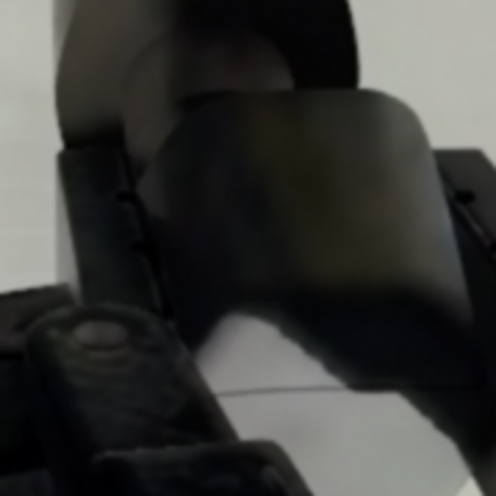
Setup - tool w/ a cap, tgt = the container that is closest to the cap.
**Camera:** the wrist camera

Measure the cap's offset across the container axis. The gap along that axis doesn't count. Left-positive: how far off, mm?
-3.6 mm
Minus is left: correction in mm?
-3.6 mm
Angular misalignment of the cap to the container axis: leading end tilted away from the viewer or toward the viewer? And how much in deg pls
11° toward
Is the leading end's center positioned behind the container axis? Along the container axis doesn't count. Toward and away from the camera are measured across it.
yes
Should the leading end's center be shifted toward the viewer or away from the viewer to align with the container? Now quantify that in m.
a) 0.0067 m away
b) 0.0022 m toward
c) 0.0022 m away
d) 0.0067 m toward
d
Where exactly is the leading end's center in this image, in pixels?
(276, 251)
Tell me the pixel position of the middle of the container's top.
(222, 164)
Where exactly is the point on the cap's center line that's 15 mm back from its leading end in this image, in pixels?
(303, 380)
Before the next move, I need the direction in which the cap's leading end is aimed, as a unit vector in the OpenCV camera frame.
[-0.01, -0.68, 0.73]
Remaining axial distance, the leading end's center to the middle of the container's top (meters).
0.0064 m
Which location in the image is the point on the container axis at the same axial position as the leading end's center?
(229, 205)
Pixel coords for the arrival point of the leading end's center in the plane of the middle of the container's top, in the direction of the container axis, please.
(267, 209)
